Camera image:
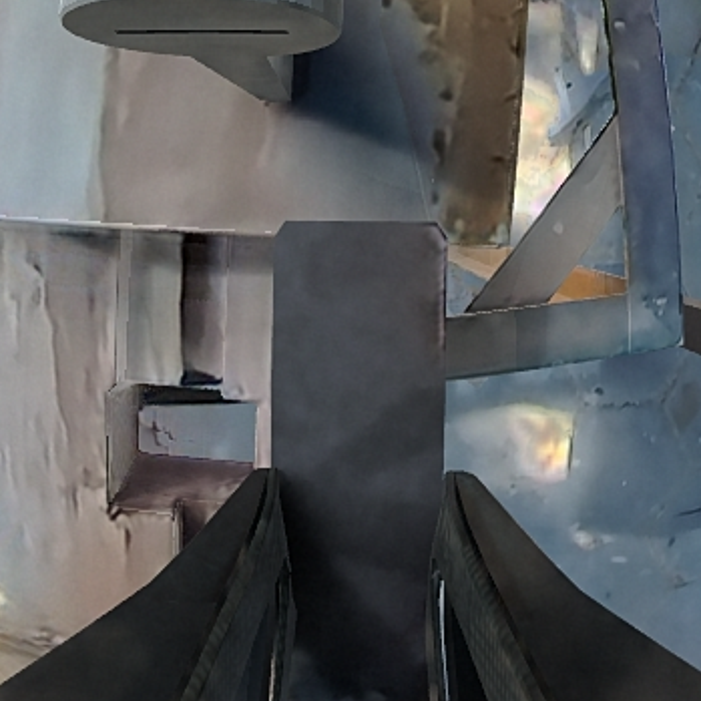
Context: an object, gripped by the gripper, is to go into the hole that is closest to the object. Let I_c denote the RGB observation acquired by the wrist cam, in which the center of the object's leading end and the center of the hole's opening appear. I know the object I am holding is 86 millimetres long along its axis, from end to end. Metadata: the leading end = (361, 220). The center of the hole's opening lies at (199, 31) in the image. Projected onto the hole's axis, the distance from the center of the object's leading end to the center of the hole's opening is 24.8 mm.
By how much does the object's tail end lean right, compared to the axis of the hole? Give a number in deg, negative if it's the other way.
1
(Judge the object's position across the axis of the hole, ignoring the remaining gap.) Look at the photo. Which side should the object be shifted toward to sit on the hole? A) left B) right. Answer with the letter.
A
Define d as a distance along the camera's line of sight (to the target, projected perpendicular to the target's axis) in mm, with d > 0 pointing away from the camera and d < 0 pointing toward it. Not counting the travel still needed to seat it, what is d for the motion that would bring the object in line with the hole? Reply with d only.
5
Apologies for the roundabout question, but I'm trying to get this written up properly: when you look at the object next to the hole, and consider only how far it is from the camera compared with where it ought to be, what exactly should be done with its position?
Move it farther from the camera
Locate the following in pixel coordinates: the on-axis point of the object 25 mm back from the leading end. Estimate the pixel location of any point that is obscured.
(358, 408)
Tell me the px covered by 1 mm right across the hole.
7.2
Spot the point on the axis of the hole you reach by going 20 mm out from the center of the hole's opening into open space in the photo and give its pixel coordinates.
(192, 178)
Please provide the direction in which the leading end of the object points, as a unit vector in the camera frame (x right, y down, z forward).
[0.02, -1.00, -0.01]
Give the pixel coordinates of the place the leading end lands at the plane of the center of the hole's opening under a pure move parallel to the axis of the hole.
(368, 31)
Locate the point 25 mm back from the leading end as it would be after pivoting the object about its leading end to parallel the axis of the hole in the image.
(355, 408)
